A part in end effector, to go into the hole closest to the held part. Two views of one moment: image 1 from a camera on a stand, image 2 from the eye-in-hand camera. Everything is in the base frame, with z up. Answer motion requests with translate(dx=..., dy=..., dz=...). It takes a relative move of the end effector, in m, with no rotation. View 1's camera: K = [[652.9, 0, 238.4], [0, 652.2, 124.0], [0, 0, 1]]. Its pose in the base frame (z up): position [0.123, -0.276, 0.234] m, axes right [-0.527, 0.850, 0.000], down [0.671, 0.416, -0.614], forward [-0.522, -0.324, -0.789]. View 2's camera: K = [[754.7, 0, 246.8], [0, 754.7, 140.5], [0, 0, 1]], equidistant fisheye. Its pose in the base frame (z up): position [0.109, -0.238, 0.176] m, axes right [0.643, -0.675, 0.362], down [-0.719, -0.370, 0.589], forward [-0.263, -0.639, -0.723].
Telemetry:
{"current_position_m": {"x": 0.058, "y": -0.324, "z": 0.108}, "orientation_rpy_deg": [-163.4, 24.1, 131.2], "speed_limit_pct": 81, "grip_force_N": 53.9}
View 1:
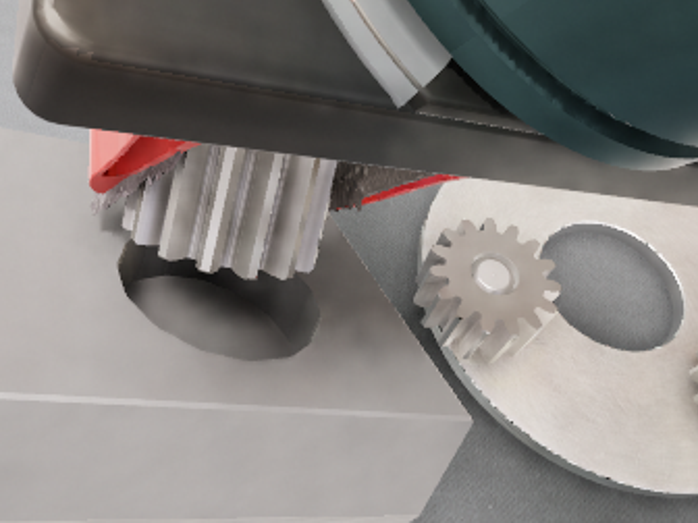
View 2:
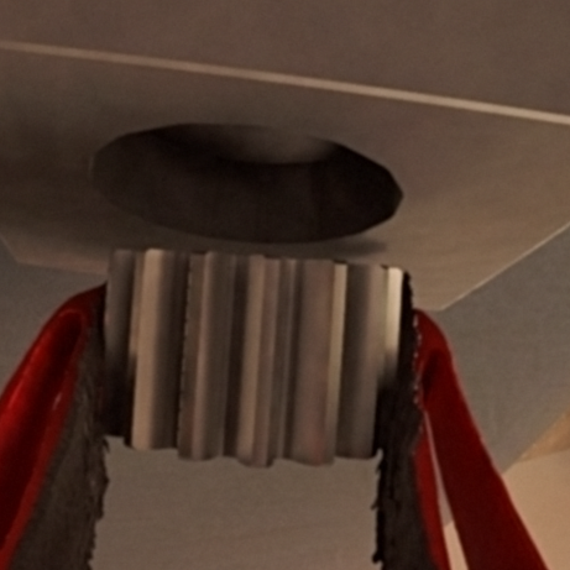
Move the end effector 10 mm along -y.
translate(dx=0.000, dy=-0.010, dz=0.000)
